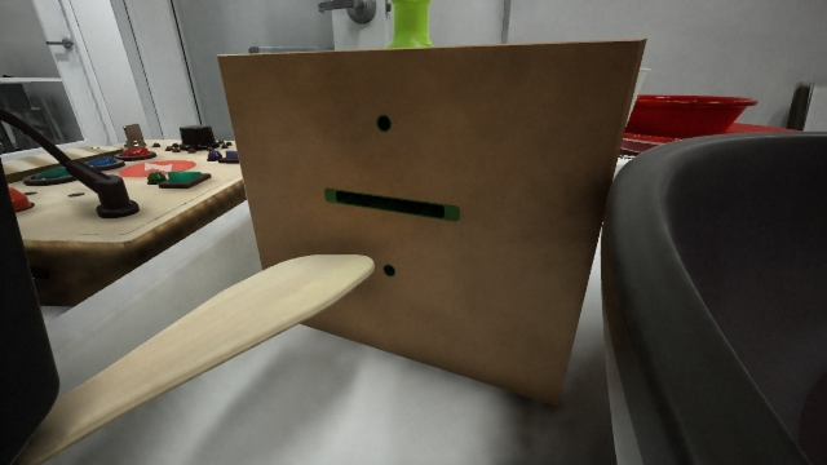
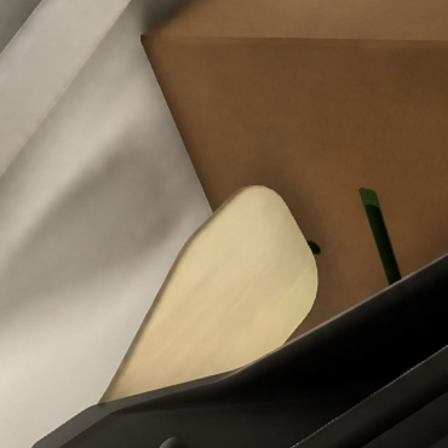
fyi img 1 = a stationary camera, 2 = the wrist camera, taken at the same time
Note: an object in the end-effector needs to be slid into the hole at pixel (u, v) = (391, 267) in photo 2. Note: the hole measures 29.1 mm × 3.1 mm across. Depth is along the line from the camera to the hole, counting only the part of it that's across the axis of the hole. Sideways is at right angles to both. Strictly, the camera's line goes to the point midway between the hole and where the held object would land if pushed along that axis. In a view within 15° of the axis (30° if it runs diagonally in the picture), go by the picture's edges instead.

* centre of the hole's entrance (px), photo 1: [386, 203]
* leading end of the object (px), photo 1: [339, 258]
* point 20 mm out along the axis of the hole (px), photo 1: [338, 235]
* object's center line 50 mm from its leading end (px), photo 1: [106, 396]
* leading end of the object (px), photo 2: [296, 227]
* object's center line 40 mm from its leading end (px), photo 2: [164, 372]
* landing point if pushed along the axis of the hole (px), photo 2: [316, 208]
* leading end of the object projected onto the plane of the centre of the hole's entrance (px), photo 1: [353, 247]

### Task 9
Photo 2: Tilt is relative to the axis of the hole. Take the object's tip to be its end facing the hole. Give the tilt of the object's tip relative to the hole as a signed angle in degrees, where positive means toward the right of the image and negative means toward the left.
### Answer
-3°

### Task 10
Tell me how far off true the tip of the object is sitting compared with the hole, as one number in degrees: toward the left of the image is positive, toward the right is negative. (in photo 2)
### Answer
3°

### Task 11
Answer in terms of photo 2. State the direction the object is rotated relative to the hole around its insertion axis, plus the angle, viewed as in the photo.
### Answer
counterclockwise, 11°

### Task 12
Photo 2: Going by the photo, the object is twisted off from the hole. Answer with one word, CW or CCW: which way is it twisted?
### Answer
CCW

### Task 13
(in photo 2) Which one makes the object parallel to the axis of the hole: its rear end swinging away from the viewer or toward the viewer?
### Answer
away

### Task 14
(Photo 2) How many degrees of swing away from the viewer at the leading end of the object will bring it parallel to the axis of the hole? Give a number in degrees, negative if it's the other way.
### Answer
-4
